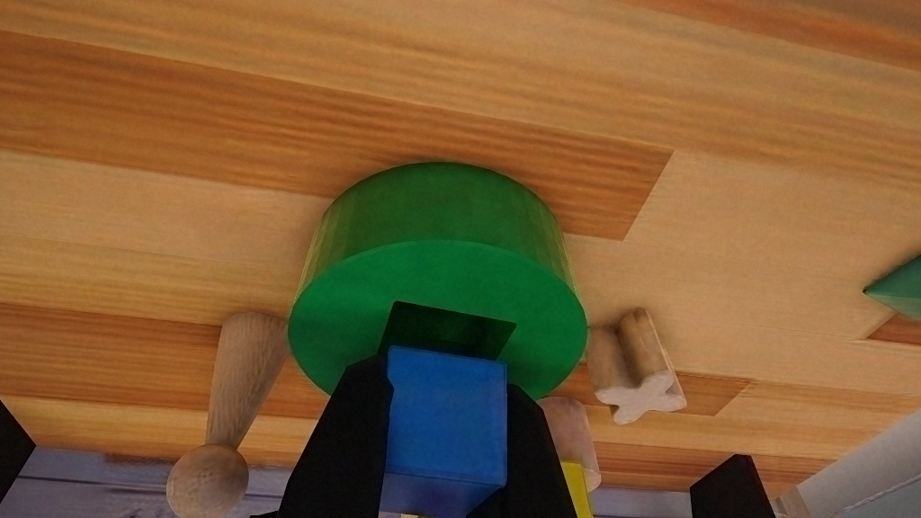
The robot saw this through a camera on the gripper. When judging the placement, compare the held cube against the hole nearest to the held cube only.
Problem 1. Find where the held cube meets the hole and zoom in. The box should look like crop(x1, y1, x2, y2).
crop(300, 178, 640, 518)
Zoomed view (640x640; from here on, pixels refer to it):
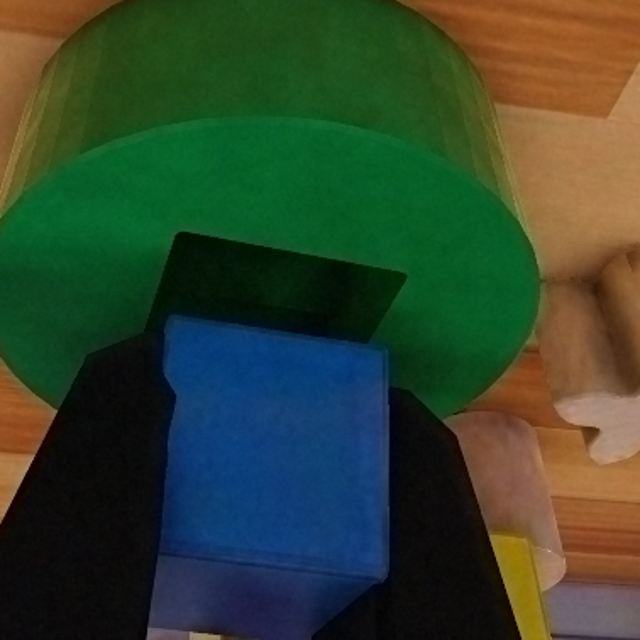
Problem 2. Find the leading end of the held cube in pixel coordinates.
x=261, y=384
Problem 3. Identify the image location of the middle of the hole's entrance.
x=261, y=327
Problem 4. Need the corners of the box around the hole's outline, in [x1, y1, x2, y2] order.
[129, 230, 410, 405]
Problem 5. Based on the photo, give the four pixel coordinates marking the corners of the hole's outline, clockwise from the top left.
x=177, y=230, x=410, y=273, x=329, y=405, x=129, y=375
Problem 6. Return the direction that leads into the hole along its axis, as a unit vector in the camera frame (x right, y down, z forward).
[-0.02, -0.69, 0.73]
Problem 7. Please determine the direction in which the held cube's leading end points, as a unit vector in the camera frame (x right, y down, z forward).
[0.06, -0.74, 0.67]
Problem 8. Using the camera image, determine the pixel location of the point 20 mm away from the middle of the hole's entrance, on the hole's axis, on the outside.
x=260, y=459
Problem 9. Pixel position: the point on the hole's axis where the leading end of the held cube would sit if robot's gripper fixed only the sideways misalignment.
x=261, y=364
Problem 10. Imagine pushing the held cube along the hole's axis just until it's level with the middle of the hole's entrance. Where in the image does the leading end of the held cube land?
x=261, y=347
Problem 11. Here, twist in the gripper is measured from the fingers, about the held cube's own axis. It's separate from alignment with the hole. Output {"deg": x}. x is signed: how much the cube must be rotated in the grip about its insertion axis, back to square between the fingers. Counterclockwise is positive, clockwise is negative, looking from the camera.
{"deg": -6}
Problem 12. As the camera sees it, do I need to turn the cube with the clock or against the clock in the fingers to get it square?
with
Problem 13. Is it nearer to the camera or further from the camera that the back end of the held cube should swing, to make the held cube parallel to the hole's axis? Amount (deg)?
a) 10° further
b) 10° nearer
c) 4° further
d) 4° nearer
d
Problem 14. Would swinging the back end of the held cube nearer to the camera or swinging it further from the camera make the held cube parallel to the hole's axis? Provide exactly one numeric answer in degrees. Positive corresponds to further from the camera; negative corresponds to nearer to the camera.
-4
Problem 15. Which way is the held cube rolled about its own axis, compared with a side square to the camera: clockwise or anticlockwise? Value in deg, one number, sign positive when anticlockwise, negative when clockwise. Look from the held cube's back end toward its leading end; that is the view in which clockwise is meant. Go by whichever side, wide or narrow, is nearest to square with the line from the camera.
-6
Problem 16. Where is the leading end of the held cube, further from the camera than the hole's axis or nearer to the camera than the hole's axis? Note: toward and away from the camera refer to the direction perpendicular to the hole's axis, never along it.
Further
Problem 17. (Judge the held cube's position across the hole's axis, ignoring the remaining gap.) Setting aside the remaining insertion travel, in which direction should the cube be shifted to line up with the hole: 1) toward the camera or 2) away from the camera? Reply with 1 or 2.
1
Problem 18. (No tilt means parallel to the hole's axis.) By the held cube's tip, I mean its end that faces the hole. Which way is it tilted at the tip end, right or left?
right
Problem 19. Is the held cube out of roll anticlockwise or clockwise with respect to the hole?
Anticlockwise
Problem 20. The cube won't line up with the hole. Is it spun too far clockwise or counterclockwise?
It's spun 7° too far counterclockwise.
